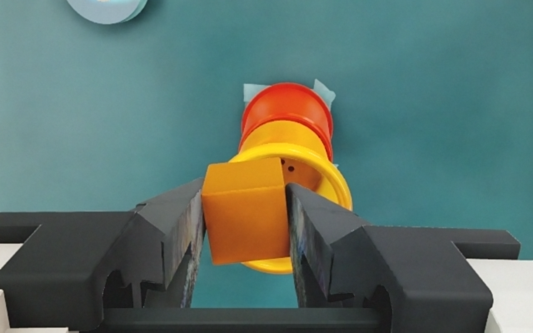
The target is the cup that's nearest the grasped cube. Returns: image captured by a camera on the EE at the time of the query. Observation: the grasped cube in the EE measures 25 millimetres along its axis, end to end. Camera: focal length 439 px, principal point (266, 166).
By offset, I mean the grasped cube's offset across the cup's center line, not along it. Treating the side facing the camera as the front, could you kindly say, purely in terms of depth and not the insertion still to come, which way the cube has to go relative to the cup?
Toward the back
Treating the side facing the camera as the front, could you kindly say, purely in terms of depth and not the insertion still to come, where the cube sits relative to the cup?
In front of it
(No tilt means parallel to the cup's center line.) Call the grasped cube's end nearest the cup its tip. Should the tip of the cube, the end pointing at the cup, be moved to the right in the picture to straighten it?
Yes
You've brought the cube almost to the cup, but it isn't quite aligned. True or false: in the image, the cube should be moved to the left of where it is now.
False
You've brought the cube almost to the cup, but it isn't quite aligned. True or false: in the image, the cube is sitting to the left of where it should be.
True
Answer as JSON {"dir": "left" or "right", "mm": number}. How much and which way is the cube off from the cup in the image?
{"dir": "left", "mm": 13}
